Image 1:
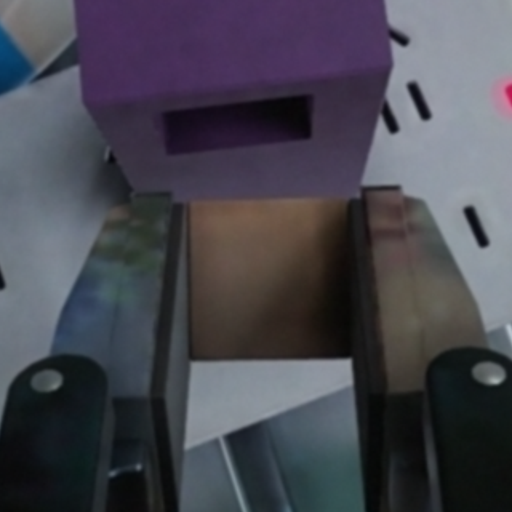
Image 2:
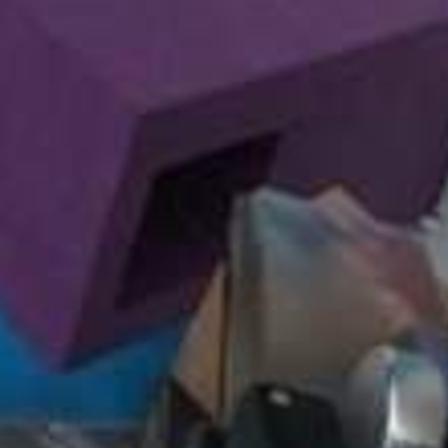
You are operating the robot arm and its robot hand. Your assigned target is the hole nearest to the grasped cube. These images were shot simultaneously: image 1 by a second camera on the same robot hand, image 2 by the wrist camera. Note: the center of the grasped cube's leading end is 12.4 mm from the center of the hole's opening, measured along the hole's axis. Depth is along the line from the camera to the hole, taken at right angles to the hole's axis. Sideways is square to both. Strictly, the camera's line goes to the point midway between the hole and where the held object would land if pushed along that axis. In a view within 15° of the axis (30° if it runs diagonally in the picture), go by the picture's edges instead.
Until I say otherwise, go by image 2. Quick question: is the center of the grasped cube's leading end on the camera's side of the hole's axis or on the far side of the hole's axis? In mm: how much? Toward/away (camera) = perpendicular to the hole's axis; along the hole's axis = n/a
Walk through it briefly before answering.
Image 2: leading end at (254, 277), hole at (198, 219)
Image 1: leading end at (267, 207), hole at (235, 126)
Let g be the gap along the axis, d the offset away from image 2's camera, and s the offset downward in image 2
s ≈ 0.3 mm
In image 2 it looks 8.7 mm out along the axis: 0.88 g + 0.47 d = 8.7
In image 1 it looks 3.0 mm across the axis (right is positive): -0.67 d - 0.74 s = 3.0
Solving: g = 12.5 mm, d = -4.8 mm
So: Camera's side, 4.8 mm

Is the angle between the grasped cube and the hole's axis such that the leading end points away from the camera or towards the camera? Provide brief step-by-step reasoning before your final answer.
Leading end at (254, 277)
10 mm back along its center line: (320, 340)
If it were straight, that would be at (317, 337)
The difference has a component of 5.1 px away from the camera
At about 3.76 px/mm, that's 5.1 / 3.76 = 1.4 mm
Its back end leans asin(1.4 / 10) = 8° that way, so its leading end points towards the camera
So: Towards
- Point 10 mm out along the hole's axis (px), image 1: (243, 198)
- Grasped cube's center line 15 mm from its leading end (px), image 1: (270, 323)
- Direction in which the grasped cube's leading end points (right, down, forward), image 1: [-0.01, -1.00, 0.09]
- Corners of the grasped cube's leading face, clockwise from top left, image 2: (227, 244), (339, 183), (278, 306), (167, 373)
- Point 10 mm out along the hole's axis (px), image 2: (256, 274)
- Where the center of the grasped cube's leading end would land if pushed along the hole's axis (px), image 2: (182, 207)
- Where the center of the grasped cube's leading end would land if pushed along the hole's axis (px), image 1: (257, 116)
